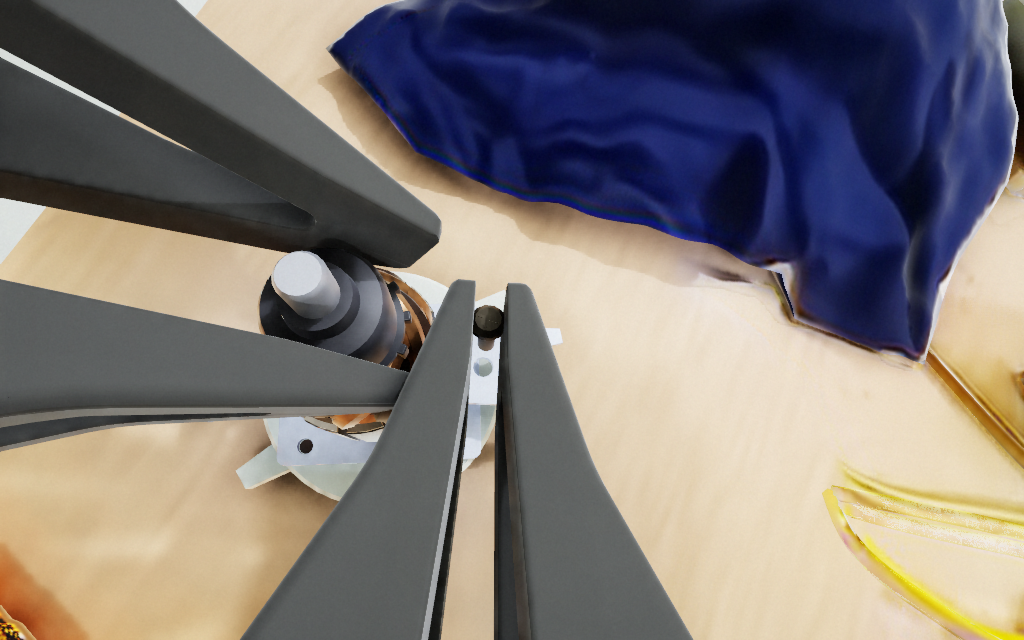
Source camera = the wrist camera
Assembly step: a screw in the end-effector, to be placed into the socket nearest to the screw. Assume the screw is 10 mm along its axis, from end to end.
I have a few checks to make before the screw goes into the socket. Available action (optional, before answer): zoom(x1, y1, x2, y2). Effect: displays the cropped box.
zoom(420, 300, 530, 410)
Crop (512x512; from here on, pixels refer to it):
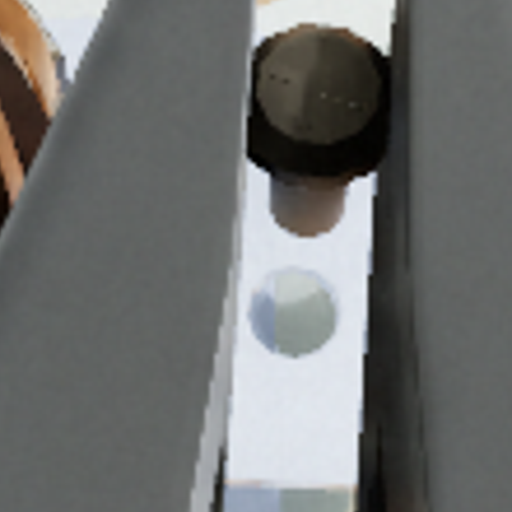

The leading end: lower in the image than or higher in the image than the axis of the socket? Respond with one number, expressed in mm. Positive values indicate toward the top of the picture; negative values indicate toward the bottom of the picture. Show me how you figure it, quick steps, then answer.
Leading end at (306, 207), socket at (293, 312)
Gap along the axis ≈ 27.3 mm
Pushed straight in, it lands at (280, 346)
Its miss has a component of 34.8 px toward the bottom of the picture
Scale that way ≈ 21.56 px/mm
Offset = 34.8 / 21.56 = 1.6 mm
Answer: -1.6

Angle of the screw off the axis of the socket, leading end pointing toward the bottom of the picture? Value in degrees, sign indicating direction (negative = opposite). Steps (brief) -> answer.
Leading end at (306, 207)
10 mm back along its center line: (318, 85)
If it were straight, that would be at (320, 133)
The difference has a component of 48.9 px toward the top of the picture
At about 30.35 px/mm, that's 48.9 / 30.35 = 1.6 mm
Its rear end leans asin(1.6 / 10) = 9° that way, so its leading end points toward the bottom of the picture
Answer: 9

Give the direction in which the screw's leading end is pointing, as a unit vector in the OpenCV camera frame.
[-0.08, 0.43, 0.90]

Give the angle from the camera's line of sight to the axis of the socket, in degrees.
11

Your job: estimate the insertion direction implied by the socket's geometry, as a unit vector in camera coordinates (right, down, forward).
[-0.09, 0.28, 0.96]
